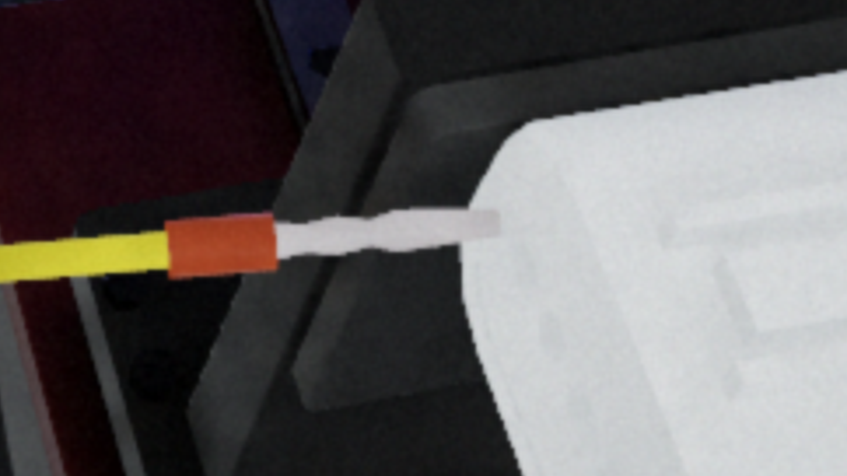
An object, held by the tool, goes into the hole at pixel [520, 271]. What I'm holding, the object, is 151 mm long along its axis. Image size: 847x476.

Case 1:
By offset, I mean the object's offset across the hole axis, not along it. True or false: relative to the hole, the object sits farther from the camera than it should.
False
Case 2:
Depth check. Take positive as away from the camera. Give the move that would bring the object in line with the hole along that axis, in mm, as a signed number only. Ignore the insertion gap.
+1.8
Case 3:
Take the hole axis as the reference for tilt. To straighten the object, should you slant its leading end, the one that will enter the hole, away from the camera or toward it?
away
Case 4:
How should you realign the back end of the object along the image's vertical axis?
Tilt it down
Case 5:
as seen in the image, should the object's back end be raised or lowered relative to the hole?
it should be lowered.
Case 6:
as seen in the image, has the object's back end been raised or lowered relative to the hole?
it's been raised.
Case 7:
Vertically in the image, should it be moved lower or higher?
Lower
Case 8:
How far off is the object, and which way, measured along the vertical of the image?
2.8 mm toward the top
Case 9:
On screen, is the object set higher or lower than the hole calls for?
higher
